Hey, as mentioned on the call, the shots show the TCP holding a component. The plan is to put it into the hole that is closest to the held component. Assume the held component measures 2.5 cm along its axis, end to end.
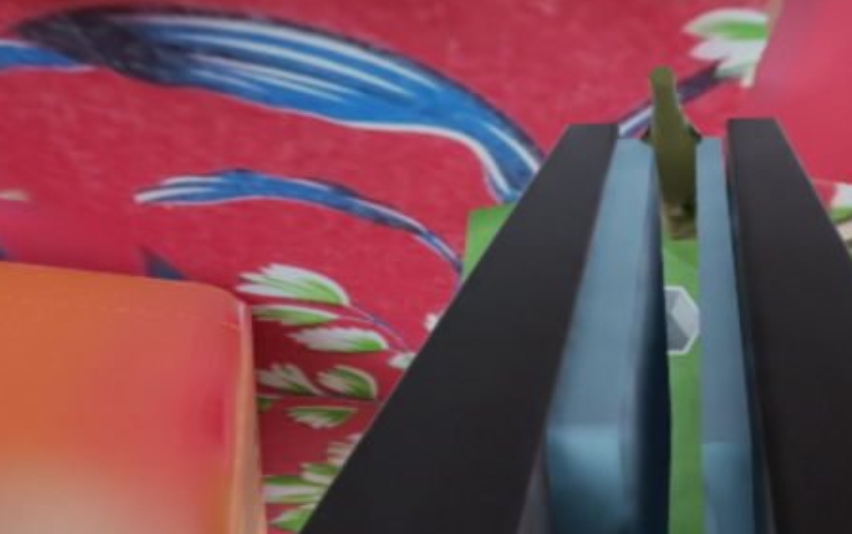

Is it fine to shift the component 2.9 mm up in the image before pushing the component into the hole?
Not yet. That move goes the wrong way. Swing the component's back end 9.4° right and 6.6° down in the image, pivoting on its leading end. Shift the component 2.9 mm down in the image. Then push it straight in.
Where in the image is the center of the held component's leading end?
(684, 224)
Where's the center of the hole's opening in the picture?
(661, 319)
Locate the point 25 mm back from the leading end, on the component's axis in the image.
(660, 73)
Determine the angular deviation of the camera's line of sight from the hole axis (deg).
12.0°
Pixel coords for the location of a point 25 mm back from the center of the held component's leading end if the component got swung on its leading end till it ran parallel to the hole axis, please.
(721, 112)
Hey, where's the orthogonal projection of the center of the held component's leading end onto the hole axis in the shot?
(685, 253)
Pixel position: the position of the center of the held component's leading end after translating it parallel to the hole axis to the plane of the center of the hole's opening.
(660, 297)
